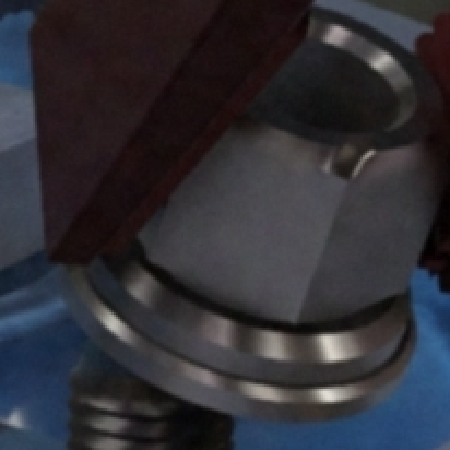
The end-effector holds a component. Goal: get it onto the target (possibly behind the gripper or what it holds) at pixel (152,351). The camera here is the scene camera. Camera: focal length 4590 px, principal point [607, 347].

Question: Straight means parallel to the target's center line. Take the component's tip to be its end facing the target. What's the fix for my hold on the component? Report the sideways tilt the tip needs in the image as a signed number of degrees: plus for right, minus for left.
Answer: 14.8°
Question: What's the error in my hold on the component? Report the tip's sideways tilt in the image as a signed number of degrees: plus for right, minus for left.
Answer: -14.8°
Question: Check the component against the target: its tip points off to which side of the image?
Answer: Left
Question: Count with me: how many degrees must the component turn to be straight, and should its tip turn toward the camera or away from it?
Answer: 12.3 degrees, toward the camera.
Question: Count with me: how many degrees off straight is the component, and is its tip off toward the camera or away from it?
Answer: 12.3 degrees, away from the camera.
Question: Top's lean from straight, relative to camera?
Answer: 12.3° toward the camera.
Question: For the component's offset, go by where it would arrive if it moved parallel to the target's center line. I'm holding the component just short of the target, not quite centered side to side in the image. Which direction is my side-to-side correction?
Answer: Leftward.
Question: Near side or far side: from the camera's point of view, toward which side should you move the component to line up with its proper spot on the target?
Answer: Far side
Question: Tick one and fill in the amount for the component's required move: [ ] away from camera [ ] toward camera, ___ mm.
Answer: Away from camera, 3.2 mm
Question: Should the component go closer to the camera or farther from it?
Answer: Farther
